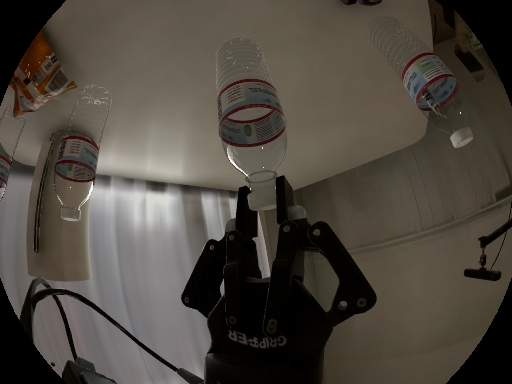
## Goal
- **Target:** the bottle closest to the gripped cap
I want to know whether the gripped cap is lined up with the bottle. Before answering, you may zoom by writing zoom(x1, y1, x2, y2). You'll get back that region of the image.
zoom(230, 140, 330, 240)
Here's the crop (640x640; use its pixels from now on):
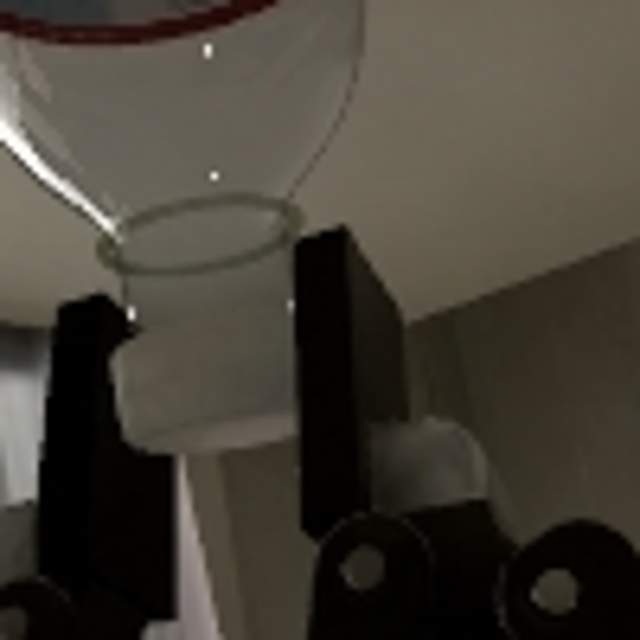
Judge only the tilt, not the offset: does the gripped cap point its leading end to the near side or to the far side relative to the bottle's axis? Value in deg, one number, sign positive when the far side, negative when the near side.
-1
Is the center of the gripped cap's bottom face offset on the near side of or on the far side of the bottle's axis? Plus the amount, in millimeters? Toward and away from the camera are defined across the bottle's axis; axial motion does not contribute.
Can't tell exactly from this view: somewhere between 9 mm to the near side and 4 mm to the far side. I'd look again from closer, or from another side.
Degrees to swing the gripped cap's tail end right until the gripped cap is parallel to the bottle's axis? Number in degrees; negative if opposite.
0
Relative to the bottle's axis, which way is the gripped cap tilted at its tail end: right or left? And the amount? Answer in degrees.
0 degrees
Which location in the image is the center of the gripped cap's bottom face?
(222, 341)
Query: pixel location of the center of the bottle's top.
(213, 314)
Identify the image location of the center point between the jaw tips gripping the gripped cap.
(225, 300)
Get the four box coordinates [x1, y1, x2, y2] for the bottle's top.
[128, 284, 298, 340]
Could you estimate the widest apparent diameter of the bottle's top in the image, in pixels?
173 px
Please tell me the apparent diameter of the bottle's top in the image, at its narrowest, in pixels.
48 px
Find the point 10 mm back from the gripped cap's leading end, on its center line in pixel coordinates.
(235, 419)
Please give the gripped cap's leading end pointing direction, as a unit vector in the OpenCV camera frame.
[-0.15, -0.96, 0.25]
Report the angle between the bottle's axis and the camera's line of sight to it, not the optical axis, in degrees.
74 degrees
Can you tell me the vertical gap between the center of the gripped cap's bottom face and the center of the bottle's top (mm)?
5 mm
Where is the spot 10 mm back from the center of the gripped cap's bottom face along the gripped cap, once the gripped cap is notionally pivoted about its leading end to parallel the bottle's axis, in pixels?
(235, 419)
